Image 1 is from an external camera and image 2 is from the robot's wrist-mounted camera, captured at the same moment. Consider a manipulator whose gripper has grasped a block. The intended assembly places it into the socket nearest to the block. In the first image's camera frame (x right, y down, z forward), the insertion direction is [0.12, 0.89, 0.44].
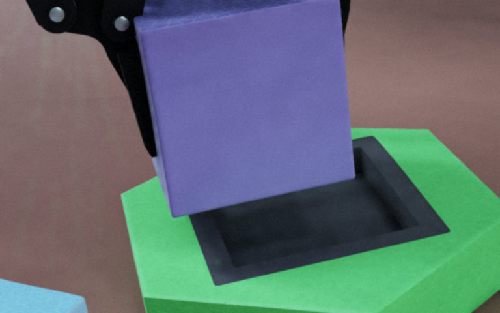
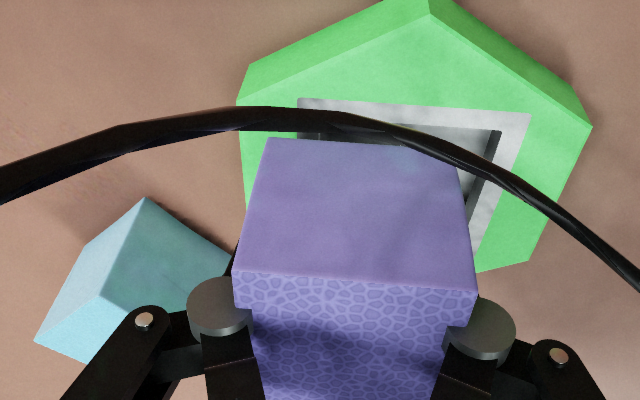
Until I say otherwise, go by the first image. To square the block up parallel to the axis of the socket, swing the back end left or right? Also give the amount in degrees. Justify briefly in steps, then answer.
Leading end at [247, 164]
50 mm back along its center line: [226, 23]
If it were straight, that would be at [228, 25]
The difference has a component of 1.9 px left
At about 3.12 px/mm, that's 1.9 / 3.12 = 0.6 mm
Its back end leans asin(0.6 / 50) = 1° that way, so its leading end points right
Final answer: 1 degree right
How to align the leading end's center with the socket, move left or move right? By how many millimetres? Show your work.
Leading end at [247, 164], socket at [303, 201]
Gap along the axis ≈ 16.9 mm
Pushed straight in, it lands at [252, 207]
Its miss has a component of 51.1 px left
Scale that way ≈ 2.85 px/mm
Offset = 51.1 / 2.85 = 17.9 mm
Final answer: 17.9 mm right
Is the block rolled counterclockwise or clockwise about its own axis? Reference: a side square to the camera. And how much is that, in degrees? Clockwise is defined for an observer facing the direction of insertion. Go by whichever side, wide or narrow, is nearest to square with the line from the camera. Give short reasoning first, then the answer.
Across its leading end, its midline runs from [159, 183] to [332, 147]
Square to the camera, that would run from [158, 177] to [335, 152]
So it's rolled about 9° counterclockwise
Final answer: 9 degrees counterclockwise
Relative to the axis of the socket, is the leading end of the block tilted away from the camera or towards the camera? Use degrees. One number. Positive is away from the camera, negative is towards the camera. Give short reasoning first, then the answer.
Leading end at [247, 164]
50 mm back along its center line: [226, 23]
If it were straight, that would be at [228, 25]
The difference has a component of 3.3 px away from the camera
At about 0.97 px/mm, that's 3.3 / 0.97 = 3.4 mm
Its back end leans asin(3.4 / 50) = 4° that way, so its leading end points towards the camera
Final answer: -4
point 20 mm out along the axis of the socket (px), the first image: [298, 150]
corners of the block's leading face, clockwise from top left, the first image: [149, 152], [308, 120], [360, 179], [171, 219]
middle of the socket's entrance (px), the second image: [398, 190]
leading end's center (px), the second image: [352, 211]
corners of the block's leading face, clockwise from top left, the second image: [266, 135], [452, 148], [422, 274], [271, 261]
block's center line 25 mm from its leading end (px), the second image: [349, 261]
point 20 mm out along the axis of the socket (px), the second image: [399, 227]
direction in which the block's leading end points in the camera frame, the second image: [0.08, -0.63, 0.77]
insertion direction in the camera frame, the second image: [0.08, -0.69, 0.72]
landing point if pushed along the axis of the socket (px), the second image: [353, 180]
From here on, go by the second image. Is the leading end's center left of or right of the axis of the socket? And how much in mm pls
17.3 mm left
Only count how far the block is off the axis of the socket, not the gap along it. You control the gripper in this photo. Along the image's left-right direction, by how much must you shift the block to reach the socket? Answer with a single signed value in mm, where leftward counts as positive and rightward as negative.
-17.3 mm
